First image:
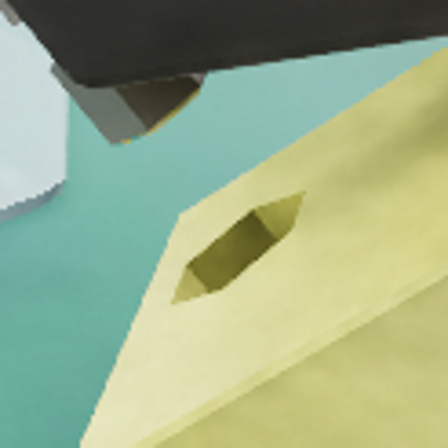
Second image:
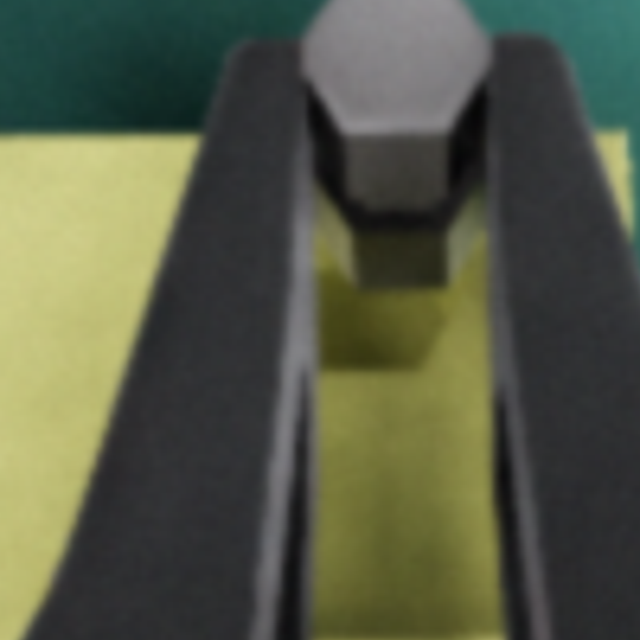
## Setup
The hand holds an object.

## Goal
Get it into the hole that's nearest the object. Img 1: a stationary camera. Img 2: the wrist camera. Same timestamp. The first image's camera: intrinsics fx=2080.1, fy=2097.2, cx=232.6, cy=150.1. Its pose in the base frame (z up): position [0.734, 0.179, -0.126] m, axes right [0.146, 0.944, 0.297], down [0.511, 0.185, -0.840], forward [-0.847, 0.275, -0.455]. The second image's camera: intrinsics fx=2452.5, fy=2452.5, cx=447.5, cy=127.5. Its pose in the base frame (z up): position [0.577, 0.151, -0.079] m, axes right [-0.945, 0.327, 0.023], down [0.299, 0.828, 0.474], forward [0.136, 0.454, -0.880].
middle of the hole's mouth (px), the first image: (237, 248)
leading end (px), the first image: (167, 108)
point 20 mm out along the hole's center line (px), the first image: (72, 42)
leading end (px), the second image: (401, 224)
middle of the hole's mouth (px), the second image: (364, 279)
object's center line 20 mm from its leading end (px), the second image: (395, 46)
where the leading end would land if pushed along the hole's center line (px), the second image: (401, 304)
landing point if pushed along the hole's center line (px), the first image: (259, 223)
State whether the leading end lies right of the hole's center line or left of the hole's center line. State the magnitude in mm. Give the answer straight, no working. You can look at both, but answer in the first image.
right, 2.4 mm
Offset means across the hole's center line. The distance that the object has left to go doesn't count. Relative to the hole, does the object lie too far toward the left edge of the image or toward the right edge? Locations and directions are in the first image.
It lies too far toward the right edge.
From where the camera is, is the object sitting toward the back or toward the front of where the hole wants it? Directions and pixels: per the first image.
back
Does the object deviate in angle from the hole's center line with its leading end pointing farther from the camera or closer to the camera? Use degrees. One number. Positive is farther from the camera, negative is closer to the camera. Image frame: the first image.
0
